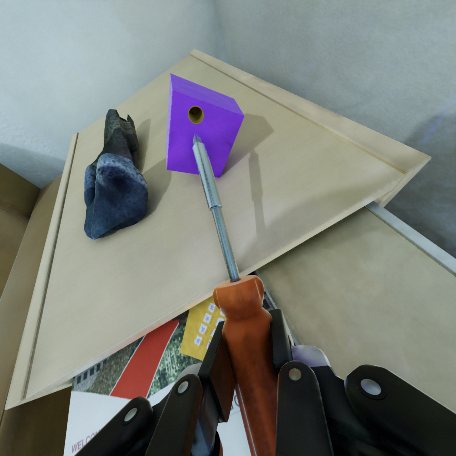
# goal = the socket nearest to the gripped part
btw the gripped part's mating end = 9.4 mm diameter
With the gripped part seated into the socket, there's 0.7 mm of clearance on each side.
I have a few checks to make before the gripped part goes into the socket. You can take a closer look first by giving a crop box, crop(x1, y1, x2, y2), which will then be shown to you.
crop(140, 70, 240, 170)
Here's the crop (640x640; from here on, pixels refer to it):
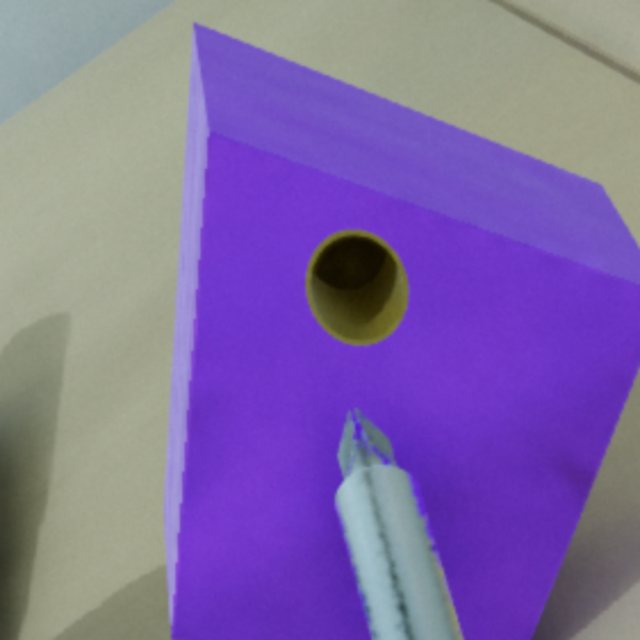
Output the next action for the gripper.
Tilt the gripped part's tail end 19° to the near side, pivoting on its leading end. Shift the gripped part 4.0 mm right and 3.5 mm to the near side. Then guide it straight in.
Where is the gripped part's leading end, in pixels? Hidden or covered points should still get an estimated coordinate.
[352, 410]
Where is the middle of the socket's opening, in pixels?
[357, 289]
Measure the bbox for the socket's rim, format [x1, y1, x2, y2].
[310, 235, 403, 340]
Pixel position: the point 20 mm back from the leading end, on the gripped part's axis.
[395, 564]
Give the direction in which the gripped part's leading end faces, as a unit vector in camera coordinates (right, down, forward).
[-0.27, -0.94, 0.19]
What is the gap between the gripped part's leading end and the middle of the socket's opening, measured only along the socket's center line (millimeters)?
18.3 mm
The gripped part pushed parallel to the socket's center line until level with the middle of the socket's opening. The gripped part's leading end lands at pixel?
[333, 329]
